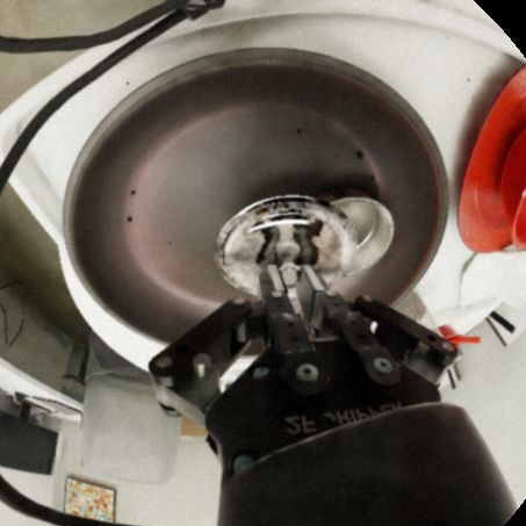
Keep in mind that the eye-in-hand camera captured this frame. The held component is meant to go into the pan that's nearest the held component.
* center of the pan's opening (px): (268, 280)
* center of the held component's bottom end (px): (286, 255)
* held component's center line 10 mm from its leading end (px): (288, 267)
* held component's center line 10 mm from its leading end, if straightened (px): (289, 267)
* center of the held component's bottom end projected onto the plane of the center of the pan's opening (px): (285, 251)
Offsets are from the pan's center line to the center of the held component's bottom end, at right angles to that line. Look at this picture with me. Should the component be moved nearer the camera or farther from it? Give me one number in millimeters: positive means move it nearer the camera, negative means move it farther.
-28 mm
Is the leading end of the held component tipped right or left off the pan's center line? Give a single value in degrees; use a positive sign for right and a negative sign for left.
+4
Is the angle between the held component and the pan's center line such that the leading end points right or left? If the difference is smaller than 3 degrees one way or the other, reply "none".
right
